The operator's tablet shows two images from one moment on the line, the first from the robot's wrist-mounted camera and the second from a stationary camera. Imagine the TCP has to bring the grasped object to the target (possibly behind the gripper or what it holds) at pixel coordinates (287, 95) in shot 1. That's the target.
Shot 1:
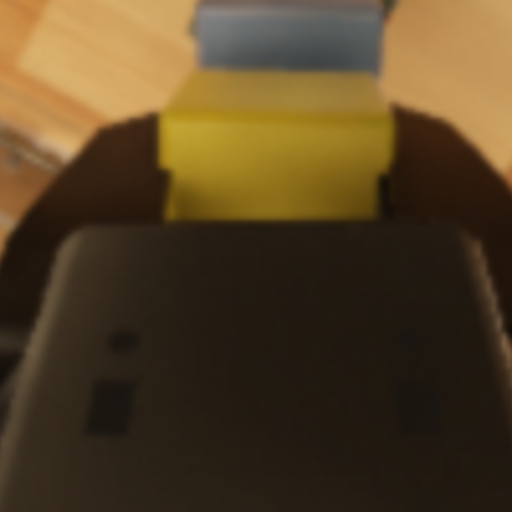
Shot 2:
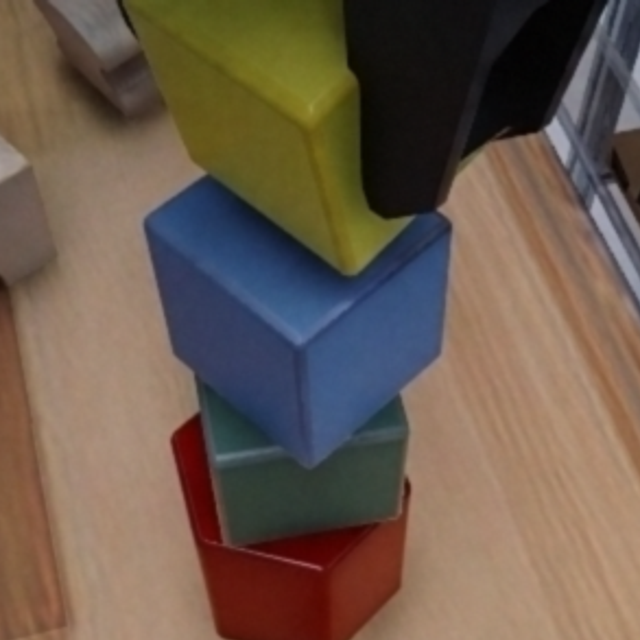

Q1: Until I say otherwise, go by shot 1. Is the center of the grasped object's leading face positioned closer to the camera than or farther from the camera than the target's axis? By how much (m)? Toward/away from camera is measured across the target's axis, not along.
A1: 0.008 m farther
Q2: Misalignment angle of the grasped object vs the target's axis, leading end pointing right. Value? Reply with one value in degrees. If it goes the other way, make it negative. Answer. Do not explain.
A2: 0
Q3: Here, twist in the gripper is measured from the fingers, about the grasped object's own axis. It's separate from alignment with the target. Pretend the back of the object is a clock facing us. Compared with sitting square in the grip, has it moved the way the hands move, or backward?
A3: It has moved the way the hands move, 2°.
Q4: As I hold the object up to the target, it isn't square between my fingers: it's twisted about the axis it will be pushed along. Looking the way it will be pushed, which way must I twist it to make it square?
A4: Counterclockwise
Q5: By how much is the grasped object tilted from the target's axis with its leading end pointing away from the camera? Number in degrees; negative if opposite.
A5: 12
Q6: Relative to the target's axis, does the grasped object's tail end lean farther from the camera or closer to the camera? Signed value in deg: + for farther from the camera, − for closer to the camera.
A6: -12
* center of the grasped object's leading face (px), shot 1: [279, 163]
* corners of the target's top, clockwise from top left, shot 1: [192, 4], [385, 9], [377, 180], [198, 173]
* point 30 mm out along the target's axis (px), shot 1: [271, 188]
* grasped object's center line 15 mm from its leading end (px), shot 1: [275, 193]
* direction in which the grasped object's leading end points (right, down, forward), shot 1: [0.03, -0.24, 0.97]
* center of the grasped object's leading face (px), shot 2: [348, 145]
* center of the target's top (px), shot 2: [299, 218]
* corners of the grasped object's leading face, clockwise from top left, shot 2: [188, 163], [345, 21], [511, 127], [351, 285]
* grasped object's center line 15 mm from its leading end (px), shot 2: [330, 62]
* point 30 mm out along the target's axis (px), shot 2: [297, 27]
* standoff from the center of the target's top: 0.008 m
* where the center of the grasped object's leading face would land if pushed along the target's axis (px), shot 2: [346, 187]
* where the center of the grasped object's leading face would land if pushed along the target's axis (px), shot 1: [283, 141]
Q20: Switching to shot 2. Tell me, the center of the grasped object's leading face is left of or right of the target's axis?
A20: right
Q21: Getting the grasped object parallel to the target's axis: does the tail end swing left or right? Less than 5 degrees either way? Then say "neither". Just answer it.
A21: right
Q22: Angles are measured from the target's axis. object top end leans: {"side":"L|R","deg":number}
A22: {"side":"L","deg":10}
